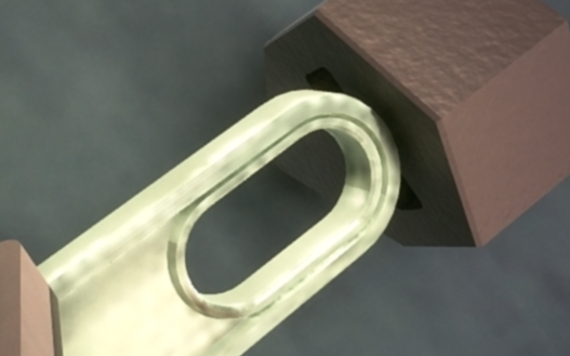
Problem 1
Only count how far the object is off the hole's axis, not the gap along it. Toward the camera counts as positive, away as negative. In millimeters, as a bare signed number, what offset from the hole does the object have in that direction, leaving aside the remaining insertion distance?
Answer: 6.3
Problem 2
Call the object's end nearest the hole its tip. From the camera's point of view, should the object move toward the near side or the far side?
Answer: Toward the far side.
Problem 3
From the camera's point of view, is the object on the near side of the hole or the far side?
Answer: The near side.
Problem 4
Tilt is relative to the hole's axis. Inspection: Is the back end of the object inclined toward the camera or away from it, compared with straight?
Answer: The back end is inclined 2° toward the camera.
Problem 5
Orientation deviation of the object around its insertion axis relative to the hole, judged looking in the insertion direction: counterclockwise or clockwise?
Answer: clockwise
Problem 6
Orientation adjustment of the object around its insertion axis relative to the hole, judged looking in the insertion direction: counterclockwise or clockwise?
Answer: counterclockwise
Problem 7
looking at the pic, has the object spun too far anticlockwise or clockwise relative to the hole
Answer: clockwise
